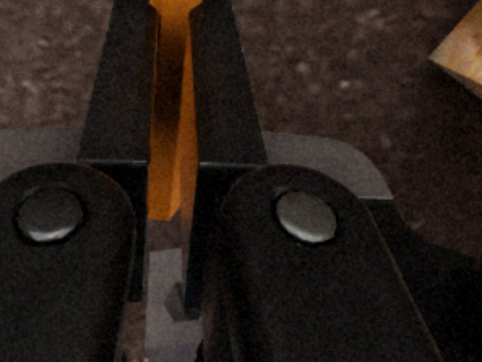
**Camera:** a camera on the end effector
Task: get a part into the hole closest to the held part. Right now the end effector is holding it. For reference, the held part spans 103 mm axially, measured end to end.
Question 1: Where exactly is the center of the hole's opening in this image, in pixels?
[186, 300]
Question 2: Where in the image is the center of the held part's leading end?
[159, 205]
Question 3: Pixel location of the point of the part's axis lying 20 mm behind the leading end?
[165, 122]
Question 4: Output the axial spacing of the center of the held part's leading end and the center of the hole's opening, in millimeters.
25.9
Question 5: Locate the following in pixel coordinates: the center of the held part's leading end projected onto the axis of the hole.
[160, 214]
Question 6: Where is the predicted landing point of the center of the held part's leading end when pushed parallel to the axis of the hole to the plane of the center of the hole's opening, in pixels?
[184, 290]
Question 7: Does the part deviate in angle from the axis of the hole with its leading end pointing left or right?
Left
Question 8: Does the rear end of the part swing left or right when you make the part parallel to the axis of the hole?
Left
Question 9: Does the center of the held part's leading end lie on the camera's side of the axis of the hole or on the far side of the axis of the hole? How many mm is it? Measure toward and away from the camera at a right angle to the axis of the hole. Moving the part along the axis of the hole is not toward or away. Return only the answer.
2.3 mm to the far side
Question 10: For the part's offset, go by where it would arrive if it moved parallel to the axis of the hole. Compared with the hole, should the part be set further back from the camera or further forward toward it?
Further forward
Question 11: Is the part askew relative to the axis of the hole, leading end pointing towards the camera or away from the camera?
Away
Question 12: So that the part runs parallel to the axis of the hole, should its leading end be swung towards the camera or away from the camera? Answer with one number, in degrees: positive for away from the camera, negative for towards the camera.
-4
